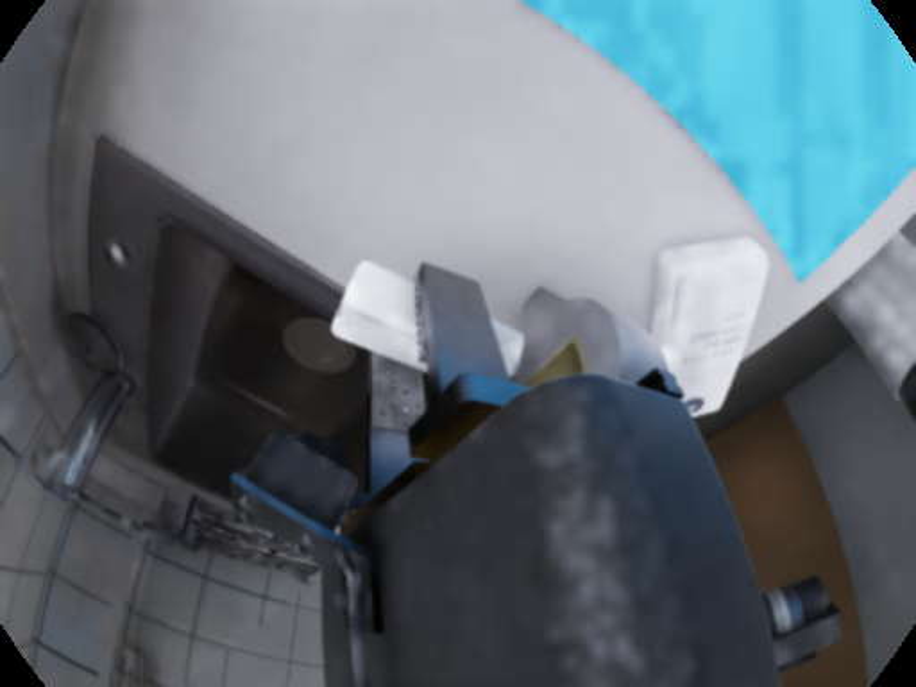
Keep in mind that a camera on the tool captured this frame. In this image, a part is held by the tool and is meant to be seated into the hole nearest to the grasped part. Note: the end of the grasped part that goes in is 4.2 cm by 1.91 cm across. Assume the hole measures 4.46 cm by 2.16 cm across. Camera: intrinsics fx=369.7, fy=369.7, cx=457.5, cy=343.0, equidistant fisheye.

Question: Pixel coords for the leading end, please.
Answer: (497, 365)

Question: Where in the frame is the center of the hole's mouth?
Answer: (546, 385)

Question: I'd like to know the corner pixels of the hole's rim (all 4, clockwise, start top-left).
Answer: (516, 392), (574, 338), (584, 375), (519, 428)

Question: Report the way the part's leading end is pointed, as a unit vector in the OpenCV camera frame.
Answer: [0.87, 0.38, 0.32]

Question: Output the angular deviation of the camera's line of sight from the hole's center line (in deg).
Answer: 56

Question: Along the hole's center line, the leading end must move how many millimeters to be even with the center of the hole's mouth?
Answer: 25.7 mm

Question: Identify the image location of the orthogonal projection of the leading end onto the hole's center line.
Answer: (499, 366)

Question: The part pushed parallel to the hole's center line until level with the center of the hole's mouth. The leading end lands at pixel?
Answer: (544, 383)

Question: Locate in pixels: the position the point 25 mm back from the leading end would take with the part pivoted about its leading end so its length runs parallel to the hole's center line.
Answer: (445, 344)

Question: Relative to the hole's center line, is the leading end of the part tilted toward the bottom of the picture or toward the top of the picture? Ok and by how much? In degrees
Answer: 1° down

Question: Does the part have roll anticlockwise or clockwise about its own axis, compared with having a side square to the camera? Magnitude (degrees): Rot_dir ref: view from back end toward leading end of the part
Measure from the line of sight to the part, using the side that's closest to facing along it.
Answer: 22° anticlockwise

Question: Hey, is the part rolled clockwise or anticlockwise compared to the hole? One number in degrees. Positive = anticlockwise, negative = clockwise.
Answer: -26

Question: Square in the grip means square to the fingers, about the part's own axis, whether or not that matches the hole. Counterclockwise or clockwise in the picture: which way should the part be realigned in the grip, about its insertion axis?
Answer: counterclockwise

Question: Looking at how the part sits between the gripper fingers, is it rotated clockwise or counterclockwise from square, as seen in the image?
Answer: Clockwise

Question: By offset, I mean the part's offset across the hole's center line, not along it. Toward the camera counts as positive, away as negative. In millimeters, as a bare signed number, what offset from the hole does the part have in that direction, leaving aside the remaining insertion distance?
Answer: -2.3

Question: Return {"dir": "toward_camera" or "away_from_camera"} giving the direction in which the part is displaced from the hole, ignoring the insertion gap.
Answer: {"dir": "away_from_camera"}
